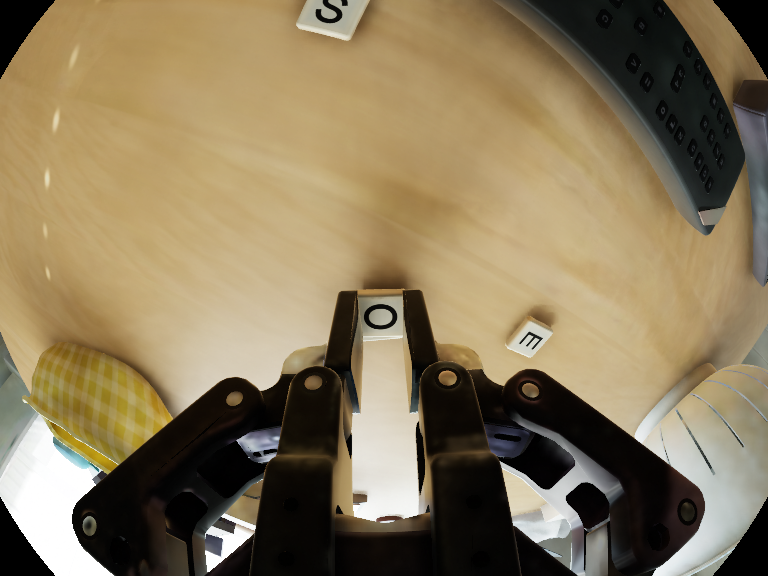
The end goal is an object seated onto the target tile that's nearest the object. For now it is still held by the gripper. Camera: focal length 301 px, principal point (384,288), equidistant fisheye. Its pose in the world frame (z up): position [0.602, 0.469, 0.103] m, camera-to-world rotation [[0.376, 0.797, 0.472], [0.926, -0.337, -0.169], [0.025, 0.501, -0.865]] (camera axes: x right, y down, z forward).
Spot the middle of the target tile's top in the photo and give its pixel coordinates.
(380,322)
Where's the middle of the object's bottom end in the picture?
(380,310)
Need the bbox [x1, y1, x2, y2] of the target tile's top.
[353, 299, 406, 342]
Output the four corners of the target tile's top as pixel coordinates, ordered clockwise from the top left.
(353,304), (403,299), (406,338), (360,342)
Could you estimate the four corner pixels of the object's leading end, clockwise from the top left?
(353,288), (407,287), (405,330), (356,331)
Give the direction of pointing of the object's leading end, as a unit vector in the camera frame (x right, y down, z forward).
[-0.02, -0.49, 0.87]
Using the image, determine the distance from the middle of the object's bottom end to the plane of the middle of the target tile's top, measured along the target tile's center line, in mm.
4.3
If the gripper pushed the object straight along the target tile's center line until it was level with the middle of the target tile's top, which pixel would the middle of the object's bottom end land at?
(380,304)
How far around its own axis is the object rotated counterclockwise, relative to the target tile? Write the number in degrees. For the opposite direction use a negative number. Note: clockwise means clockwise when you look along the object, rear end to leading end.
-5
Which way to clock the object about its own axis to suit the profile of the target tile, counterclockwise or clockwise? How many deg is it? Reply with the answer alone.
5° counterclockwise
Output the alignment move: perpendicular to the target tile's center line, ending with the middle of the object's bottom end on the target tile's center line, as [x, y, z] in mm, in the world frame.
[7.9, -3.1, 0.0]
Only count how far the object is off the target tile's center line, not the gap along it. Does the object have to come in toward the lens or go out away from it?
out
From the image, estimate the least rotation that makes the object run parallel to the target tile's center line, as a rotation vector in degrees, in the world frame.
[0, 1, 0]
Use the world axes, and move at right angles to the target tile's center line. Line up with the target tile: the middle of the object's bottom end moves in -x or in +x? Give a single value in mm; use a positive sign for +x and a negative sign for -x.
+7.9
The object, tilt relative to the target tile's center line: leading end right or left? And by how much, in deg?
0°
